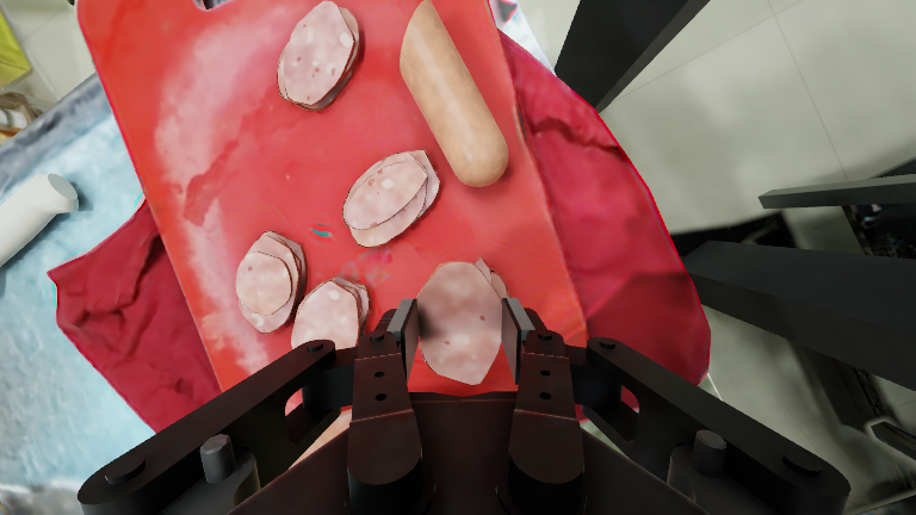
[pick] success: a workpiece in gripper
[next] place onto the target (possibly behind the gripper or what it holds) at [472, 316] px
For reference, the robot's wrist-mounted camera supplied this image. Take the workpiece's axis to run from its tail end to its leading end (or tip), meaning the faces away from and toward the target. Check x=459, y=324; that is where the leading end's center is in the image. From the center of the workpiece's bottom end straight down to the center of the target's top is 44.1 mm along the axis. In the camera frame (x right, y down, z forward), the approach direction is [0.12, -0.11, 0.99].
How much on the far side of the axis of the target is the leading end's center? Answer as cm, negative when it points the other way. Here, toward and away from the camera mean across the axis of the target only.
-0.81
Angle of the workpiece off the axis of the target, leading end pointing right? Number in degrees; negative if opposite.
-9
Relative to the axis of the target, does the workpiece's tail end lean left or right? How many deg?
Right, 9°
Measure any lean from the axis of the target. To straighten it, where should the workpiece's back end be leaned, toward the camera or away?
It should be leaned toward the camera.
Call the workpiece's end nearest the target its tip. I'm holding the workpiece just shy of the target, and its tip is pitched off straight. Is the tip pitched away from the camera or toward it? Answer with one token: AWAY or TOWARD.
TOWARD
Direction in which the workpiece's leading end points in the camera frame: [-0.01, -0.27, 0.96]
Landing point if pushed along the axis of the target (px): x=467, y=301
